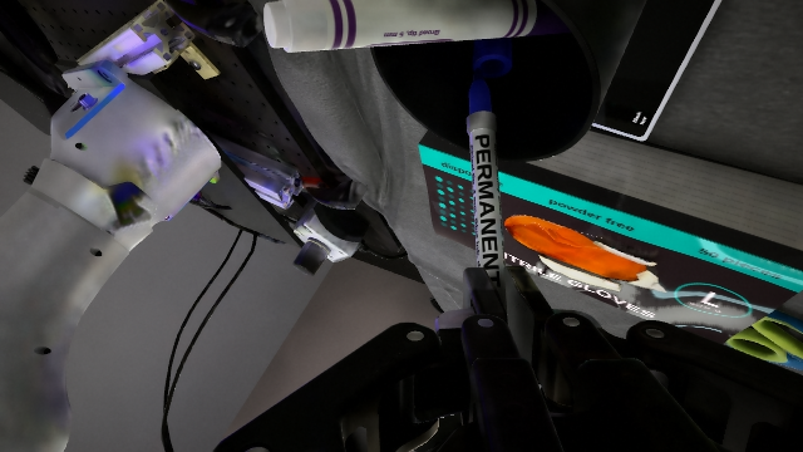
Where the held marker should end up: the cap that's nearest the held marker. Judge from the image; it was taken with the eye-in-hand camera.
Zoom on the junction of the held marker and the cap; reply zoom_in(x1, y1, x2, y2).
zoom_in(420, 40, 550, 170)
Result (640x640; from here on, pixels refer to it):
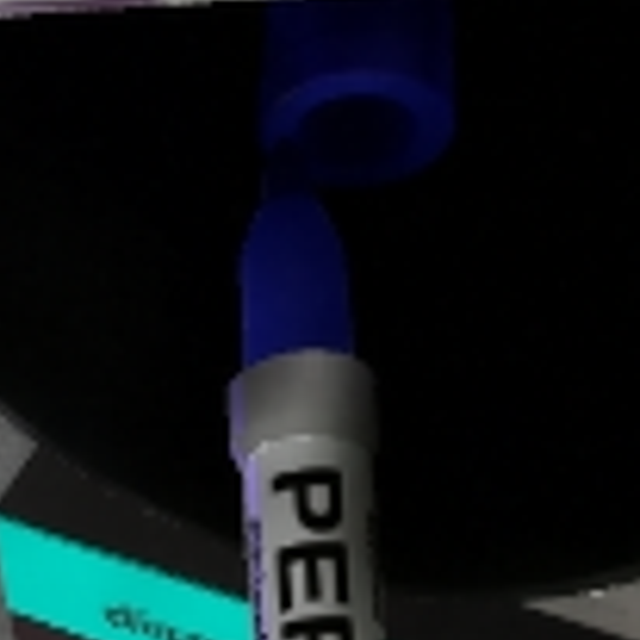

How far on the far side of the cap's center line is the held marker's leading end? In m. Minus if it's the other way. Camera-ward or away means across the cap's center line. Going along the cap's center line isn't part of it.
-0.0016

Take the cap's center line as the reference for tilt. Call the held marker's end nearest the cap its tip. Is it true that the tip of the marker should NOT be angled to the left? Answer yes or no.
yes

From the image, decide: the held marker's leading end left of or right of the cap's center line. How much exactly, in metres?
left, 0.0059 m

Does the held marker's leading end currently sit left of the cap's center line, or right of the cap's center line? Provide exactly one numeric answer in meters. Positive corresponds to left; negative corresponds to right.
+0.0059
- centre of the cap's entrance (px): [356, 132]
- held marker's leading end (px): [283, 142]
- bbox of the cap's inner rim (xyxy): [297, 96, 415, 167]
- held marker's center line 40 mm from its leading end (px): [314, 585]
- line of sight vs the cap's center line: 55°
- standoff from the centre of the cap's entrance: 0.0017 m
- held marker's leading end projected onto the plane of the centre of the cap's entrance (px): [284, 123]
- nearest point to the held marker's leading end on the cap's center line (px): [356, 150]
